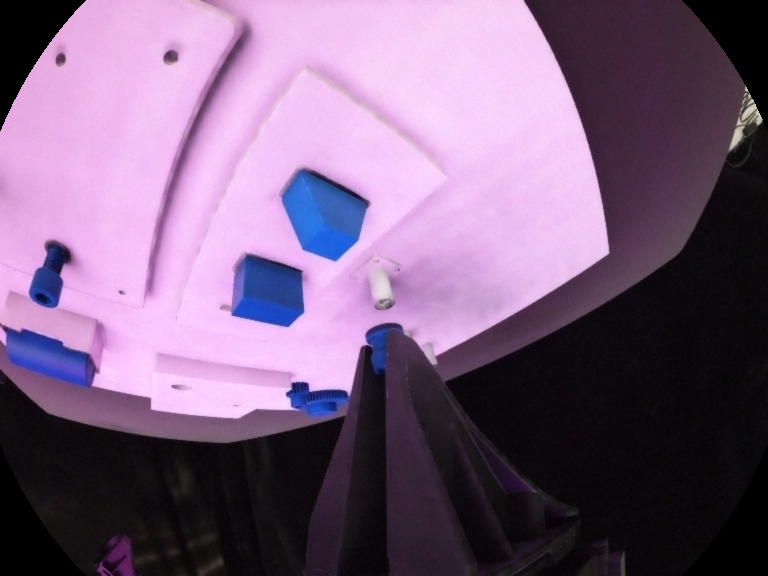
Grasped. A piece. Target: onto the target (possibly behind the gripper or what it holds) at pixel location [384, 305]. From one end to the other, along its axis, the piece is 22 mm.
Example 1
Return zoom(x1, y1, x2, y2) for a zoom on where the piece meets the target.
zoom(320, 250, 420, 350)
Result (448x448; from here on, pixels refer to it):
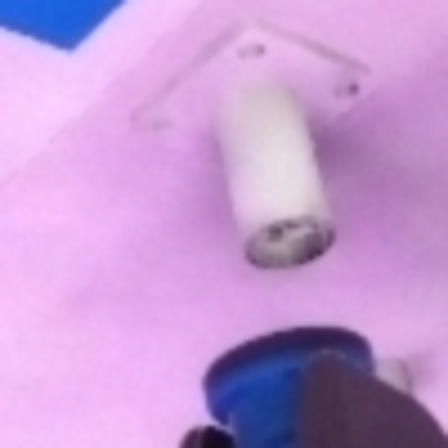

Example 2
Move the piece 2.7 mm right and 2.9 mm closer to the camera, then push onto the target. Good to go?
No. That move goes the wrong way. Move the piece 2.7 mm right and 2.9 mm farther from the camera. Then slide it straight on.
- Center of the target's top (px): (290, 247)
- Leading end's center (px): (285, 362)
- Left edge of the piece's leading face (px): (201, 382)
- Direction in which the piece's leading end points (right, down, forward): [-0.21, -0.84, 0.50]
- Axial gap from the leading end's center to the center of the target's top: 11.8 mm
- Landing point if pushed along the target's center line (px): (256, 239)
